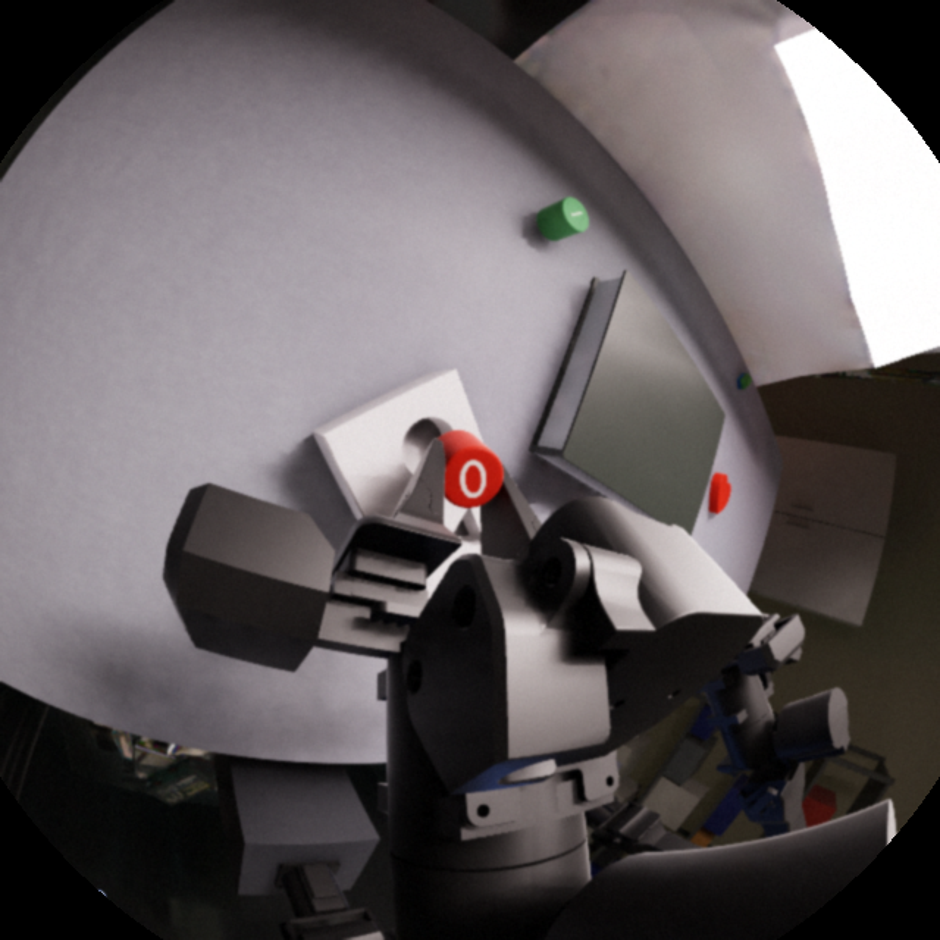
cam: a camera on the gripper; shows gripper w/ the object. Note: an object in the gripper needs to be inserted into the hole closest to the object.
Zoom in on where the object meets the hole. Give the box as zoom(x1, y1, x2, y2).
zoom(380, 370, 540, 530)
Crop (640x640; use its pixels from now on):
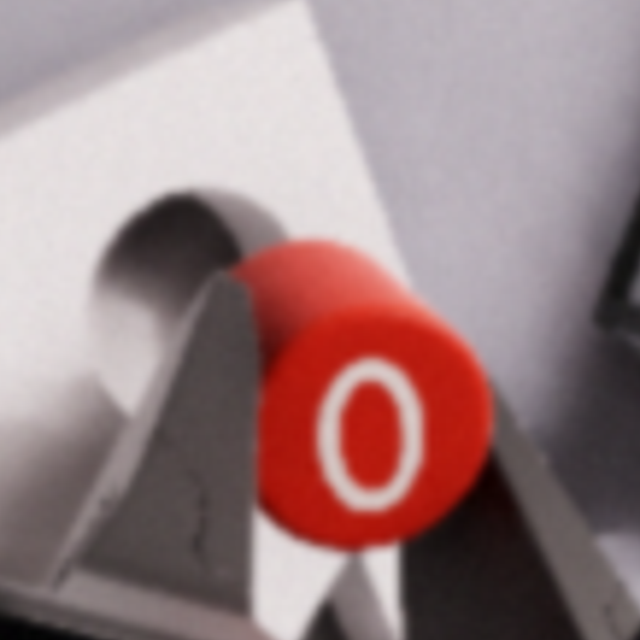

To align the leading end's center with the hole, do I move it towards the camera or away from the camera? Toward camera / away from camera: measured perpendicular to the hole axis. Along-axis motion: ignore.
Towards

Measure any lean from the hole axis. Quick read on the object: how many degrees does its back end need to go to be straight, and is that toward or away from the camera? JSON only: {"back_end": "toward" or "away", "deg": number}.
{"back_end": "away", "deg": 11}

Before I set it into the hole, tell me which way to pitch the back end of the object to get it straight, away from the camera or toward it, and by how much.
Away from the camera by 11°

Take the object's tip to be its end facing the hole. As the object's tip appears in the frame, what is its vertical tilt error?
Tip tilted up

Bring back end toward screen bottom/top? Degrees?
Toward screen top, 15°
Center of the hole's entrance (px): (201, 312)
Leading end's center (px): (301, 348)
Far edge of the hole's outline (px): (305, 338)
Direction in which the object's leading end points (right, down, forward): [-0.29, -0.36, 0.89]
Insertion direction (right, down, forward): [-0.54, -0.16, 0.83]
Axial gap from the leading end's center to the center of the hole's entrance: 13.8 mm
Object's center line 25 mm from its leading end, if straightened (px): (417, 378)
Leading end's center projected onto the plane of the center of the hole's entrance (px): (247, 335)
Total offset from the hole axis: 7.4 mm
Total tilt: 18°
